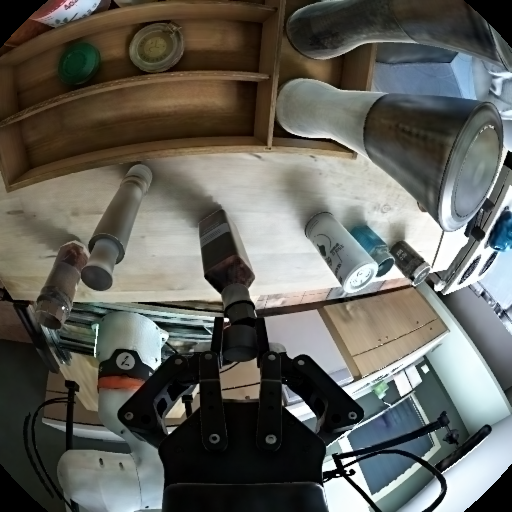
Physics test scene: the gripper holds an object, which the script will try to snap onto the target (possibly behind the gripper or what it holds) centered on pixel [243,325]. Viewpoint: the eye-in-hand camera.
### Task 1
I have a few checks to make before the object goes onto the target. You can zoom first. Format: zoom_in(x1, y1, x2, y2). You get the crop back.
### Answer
zoom_in(190, 280, 290, 380)
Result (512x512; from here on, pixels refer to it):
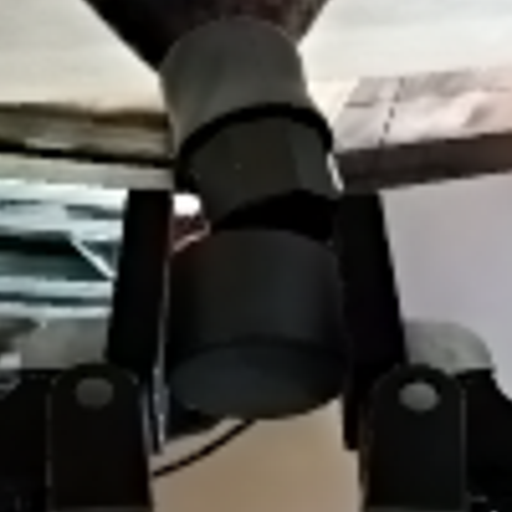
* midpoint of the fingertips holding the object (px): (255, 235)
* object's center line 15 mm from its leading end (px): (255, 363)
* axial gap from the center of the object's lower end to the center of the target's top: 6 mm
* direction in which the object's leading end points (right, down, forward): [-0.05, -0.63, 0.78]
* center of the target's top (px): (275, 231)
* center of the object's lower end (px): (254, 276)
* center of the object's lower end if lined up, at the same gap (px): (285, 266)
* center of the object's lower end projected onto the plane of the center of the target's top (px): (245, 241)
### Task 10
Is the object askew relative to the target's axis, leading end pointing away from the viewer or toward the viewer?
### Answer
away
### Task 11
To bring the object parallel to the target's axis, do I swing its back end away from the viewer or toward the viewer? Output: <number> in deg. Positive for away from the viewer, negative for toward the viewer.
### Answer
3
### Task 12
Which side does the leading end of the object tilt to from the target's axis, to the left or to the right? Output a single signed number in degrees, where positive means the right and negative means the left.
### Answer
12
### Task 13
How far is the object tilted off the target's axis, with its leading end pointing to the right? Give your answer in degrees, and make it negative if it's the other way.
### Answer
12
